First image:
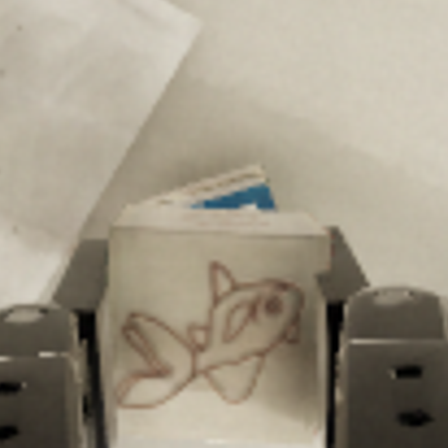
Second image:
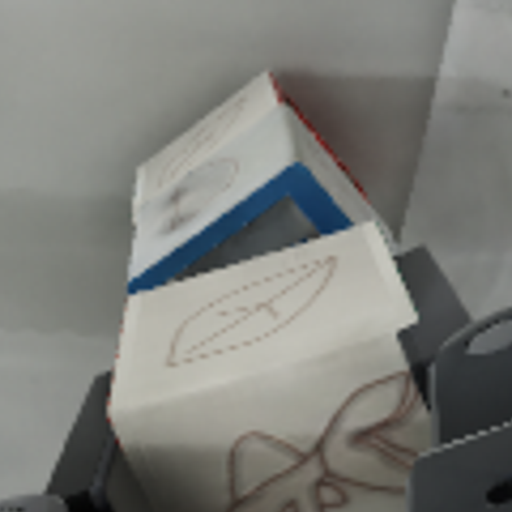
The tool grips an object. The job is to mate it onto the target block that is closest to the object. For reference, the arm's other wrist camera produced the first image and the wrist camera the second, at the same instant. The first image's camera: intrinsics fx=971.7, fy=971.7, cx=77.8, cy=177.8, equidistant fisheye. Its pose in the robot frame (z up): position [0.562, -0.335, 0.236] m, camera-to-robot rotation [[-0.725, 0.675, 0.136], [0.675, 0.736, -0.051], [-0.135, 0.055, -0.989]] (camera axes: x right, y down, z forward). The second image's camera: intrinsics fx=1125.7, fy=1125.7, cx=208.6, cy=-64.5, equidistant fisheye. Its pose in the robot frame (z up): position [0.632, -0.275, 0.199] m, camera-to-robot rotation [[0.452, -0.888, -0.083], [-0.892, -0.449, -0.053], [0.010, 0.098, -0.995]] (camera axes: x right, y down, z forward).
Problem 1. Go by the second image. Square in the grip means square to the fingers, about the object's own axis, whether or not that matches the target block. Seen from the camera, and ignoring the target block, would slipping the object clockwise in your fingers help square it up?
No

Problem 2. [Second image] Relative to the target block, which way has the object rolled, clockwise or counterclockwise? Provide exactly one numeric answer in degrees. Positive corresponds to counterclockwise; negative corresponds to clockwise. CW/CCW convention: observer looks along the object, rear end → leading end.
-20

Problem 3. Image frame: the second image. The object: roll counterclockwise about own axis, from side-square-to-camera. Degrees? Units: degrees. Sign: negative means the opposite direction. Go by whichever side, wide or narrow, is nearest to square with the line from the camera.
+10

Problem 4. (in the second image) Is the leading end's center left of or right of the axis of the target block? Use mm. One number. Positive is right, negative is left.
0

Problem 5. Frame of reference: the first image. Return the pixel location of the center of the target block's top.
(213, 281)

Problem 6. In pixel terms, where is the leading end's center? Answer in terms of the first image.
(213, 297)

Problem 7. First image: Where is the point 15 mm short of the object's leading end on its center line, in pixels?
(214, 317)

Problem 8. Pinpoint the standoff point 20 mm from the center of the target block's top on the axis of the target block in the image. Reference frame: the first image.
(214, 300)

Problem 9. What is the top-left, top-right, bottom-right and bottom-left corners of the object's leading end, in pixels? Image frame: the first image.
(127, 203), (309, 212), (296, 387), (119, 378)

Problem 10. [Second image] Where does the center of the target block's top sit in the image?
(276, 303)

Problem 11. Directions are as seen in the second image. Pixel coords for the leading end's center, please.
(287, 365)

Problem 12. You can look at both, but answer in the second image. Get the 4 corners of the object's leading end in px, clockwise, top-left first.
(127, 293), (374, 217), (437, 427), (206, 495)

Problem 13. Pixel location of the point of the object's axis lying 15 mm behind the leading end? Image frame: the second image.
(296, 425)

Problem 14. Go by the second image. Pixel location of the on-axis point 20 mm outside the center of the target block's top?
(288, 371)

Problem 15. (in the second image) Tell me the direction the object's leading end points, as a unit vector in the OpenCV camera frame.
[0.00, -0.08, 1.00]

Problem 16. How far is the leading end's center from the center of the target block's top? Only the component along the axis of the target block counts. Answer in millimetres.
18 mm

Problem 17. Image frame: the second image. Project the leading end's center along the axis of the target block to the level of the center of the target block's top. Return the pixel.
(277, 304)

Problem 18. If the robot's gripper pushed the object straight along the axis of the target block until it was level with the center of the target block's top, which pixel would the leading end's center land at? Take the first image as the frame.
(213, 280)
